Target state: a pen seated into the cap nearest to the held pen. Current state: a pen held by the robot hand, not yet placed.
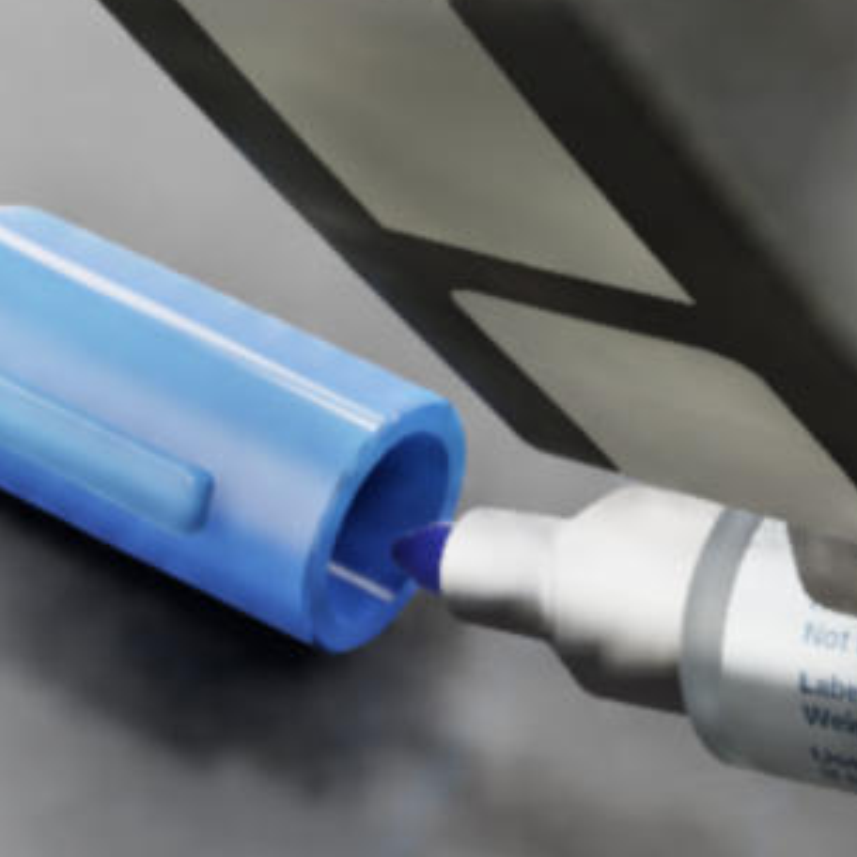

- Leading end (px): (395, 549)
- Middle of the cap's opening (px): (388, 527)
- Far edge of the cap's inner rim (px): (428, 546)
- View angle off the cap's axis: 65°
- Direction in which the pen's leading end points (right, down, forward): [-0.81, -0.16, 0.57]
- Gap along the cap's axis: 2 mm
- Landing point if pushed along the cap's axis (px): (373, 539)
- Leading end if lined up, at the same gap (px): (410, 537)

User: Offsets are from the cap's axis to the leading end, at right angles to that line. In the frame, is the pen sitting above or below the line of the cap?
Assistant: Below

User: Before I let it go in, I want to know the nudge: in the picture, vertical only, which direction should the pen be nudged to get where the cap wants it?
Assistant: Up

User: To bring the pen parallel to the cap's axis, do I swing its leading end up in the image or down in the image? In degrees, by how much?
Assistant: 12° up

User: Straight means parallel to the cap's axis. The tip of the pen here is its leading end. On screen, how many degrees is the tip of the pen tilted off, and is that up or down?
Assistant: 12°, down

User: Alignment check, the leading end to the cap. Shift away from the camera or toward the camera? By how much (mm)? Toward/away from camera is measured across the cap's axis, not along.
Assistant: 1 mm away

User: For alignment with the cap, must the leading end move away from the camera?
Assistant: Yes

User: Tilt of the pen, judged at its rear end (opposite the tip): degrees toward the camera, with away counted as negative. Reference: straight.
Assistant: 13°

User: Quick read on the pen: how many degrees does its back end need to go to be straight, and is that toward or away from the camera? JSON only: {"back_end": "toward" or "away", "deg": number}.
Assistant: {"back_end": "away", "deg": 13}
